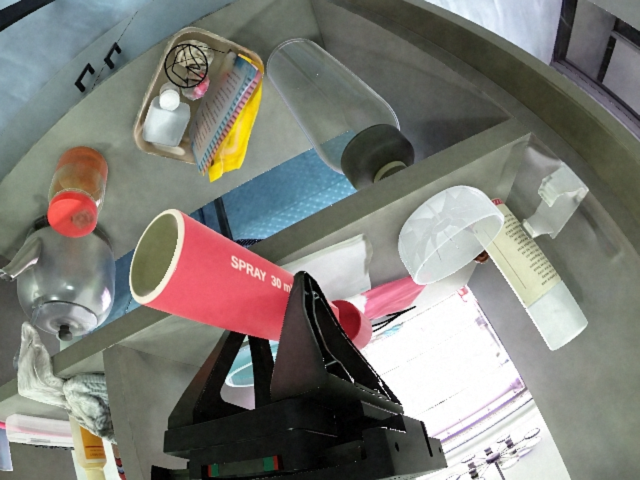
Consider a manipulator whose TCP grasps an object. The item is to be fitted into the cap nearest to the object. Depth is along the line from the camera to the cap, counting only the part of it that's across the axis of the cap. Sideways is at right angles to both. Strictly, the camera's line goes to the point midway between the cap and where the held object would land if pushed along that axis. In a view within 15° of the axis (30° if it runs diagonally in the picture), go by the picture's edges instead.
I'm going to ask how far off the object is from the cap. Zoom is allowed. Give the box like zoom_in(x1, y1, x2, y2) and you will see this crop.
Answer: zoom_in(210, 220, 430, 440)
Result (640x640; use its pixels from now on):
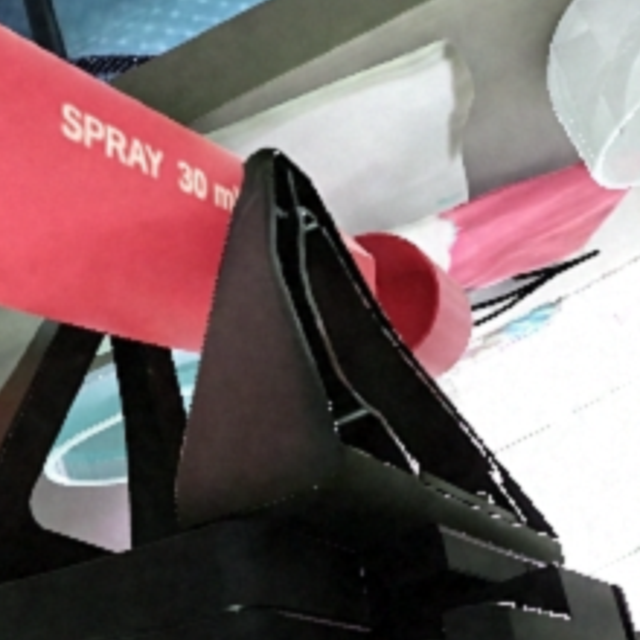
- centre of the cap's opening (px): (371, 299)
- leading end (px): (319, 293)
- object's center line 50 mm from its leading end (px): (167, 238)
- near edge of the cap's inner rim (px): (427, 329)
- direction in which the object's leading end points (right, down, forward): [0.50, 0.39, 0.77]
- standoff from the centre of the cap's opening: 2.84 cm
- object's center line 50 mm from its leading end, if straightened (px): (201, 228)
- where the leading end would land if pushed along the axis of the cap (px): (365, 317)

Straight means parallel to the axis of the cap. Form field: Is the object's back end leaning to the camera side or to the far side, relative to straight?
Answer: The back end leans 6° to the far side.

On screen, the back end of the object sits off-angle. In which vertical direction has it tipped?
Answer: Down

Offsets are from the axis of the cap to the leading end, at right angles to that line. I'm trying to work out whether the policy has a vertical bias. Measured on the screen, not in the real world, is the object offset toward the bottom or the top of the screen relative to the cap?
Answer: Bottom

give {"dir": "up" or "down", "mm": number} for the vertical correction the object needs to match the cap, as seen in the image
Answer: {"dir": "up", "mm": 4.3}
